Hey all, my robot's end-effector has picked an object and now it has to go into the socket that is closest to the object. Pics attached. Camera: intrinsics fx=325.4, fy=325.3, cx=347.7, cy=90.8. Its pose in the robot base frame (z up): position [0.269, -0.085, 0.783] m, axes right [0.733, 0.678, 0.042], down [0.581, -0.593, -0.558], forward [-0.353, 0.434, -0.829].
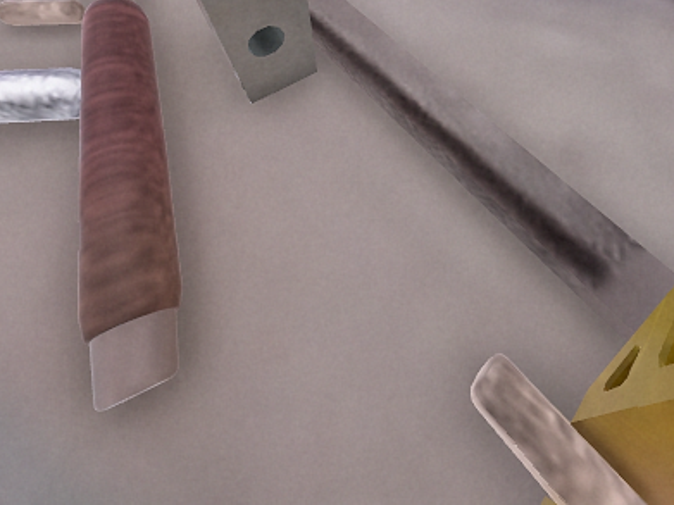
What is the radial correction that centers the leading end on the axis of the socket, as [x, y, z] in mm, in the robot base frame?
[-0.2, -0.8, 2.4]

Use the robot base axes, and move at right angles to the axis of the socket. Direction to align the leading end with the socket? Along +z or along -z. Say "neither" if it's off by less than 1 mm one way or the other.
+z

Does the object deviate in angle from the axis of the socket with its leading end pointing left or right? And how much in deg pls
12 degrees left

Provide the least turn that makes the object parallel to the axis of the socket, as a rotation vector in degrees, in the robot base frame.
[3, 10, -9]

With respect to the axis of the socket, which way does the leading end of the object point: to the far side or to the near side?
far side

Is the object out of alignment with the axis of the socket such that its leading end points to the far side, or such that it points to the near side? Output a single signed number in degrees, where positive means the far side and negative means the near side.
8

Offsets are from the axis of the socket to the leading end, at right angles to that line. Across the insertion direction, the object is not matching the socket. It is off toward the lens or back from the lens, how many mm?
Back from the lens, 2.6 mm.

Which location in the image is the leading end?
(482, 371)

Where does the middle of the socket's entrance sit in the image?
(266, 41)

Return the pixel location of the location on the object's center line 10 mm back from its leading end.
(550, 446)

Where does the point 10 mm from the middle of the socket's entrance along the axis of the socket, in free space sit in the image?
(285, 70)

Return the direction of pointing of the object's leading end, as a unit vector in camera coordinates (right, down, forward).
[-0.66, -0.52, 0.54]

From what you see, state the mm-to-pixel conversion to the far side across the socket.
2.9

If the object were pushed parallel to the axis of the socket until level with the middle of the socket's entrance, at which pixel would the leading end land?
(271, 47)

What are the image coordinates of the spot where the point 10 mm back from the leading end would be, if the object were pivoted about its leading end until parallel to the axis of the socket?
(536, 453)
